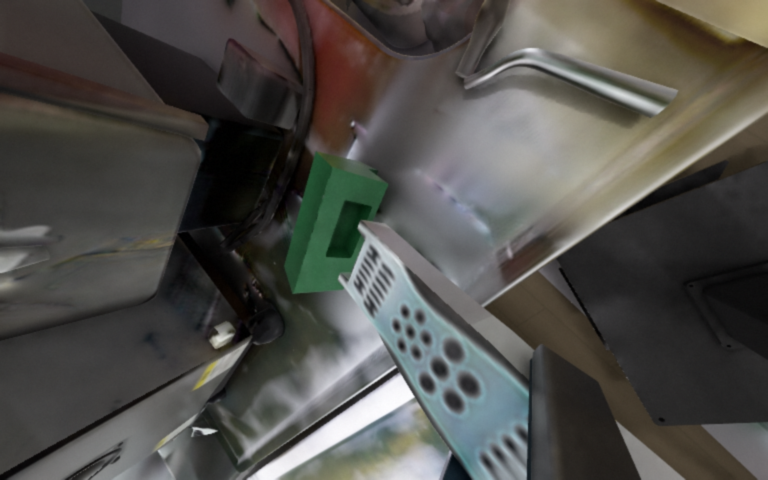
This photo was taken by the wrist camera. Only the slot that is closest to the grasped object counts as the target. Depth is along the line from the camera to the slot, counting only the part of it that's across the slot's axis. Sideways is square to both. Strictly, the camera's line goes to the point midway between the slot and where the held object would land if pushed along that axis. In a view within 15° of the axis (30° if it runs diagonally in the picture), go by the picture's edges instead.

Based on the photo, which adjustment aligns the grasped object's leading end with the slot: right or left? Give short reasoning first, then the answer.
Leading end at (360, 251), slot at (348, 232)
Gap along the axis ≈ 26.9 mm
Pushed straight in, it lands at (347, 233)
Its miss has a component of 1.6 px left
Scale that way ≈ 1.16 px/mm
Offset = 1.6 / 1.16 = 1.4 mm
Final answer: Right
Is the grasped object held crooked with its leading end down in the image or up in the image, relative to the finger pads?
Up
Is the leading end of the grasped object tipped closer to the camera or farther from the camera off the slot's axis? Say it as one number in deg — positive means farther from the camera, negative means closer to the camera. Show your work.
If it were straight, the grasped object would be seen about 46° from end-on
It's seen about 49° from end-on
Its tail end leans 49 - 46 = 3° farther from the camera, so its leading end points closer to the camera
Final answer: -3
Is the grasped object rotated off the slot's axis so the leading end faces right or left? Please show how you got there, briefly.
Leading end at (360, 251)
50 mm back along its center line: (399, 295)
If it were straight, that would be at (393, 297)
The difference has a component of 5.7 px right
At about 1.56 px/mm, that's 5.7 / 1.56 = 3.7 mm
Its tail end leans asin(3.7 / 50) = 4° that way, so its leading end points left
Final answer: Left
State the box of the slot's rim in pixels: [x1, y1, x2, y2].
[324, 199, 373, 258]
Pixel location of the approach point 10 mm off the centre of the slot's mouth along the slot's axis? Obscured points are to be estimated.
(352, 238)
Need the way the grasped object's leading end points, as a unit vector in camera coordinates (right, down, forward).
[-0.57, -0.53, 0.63]
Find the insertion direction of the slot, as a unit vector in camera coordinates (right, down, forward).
[-0.49, -0.55, 0.68]
